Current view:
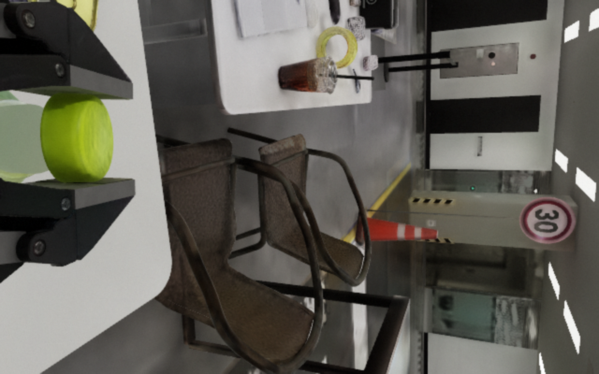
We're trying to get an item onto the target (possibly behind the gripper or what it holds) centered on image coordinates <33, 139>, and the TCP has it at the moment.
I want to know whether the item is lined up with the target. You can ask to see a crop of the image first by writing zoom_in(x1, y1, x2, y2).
zoom_in(0, 50, 180, 230)
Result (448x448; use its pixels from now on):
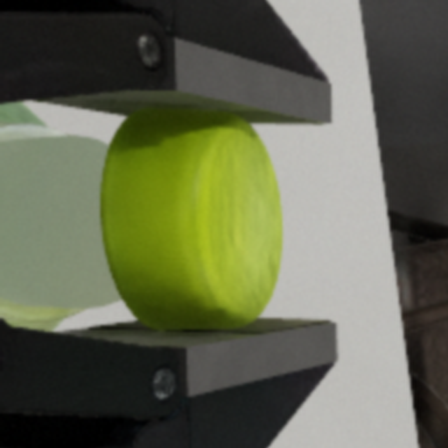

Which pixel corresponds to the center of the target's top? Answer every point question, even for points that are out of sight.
(84, 222)

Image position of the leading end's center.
(160, 220)

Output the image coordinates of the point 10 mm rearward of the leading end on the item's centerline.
(235, 220)

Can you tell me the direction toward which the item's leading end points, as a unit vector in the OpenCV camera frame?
[-1.00, 0.01, -0.08]

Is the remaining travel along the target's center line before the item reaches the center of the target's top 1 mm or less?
No

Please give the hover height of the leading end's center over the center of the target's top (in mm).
22.0

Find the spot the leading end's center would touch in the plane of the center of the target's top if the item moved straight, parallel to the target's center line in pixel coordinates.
(53, 222)

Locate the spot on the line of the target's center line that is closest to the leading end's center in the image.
(189, 220)

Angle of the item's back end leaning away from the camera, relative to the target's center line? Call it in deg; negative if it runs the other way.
26.9

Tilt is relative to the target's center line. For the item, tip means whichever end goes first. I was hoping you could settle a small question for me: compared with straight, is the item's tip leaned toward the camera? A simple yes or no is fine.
Yes

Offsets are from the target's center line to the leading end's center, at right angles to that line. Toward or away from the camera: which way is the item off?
Toward the camera

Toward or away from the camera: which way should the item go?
Away from the camera
